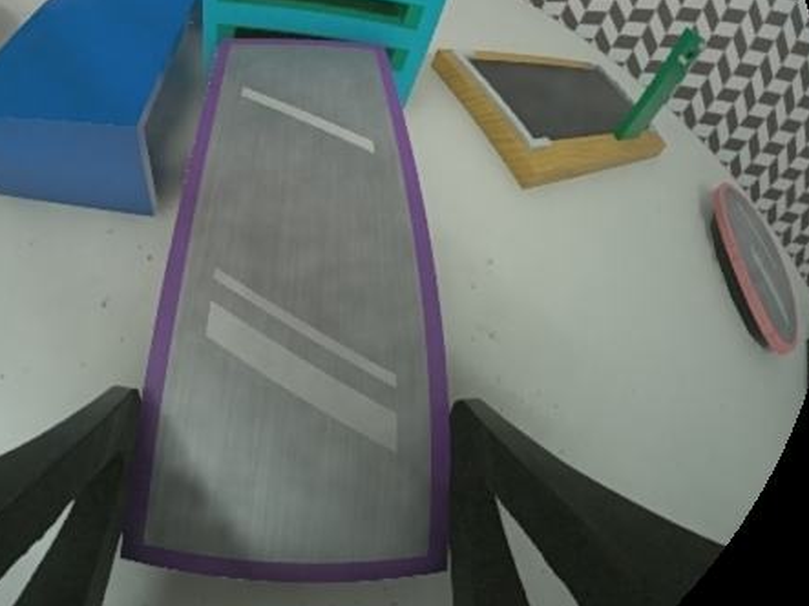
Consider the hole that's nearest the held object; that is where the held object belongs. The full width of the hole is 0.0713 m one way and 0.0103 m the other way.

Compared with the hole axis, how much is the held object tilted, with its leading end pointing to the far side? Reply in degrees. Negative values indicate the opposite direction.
-1

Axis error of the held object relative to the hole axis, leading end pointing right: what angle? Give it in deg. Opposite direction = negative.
0

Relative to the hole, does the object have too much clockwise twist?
No.

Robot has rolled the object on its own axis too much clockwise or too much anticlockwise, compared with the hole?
anticlockwise

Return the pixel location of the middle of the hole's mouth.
[313, 45]

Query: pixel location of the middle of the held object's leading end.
[302, 48]

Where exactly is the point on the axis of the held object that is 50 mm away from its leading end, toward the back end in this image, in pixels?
[303, 127]

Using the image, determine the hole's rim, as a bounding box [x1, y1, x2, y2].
[231, 26, 395, 67]

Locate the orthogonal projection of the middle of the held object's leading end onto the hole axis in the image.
[314, 48]

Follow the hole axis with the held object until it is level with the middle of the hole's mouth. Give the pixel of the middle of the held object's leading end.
[302, 45]
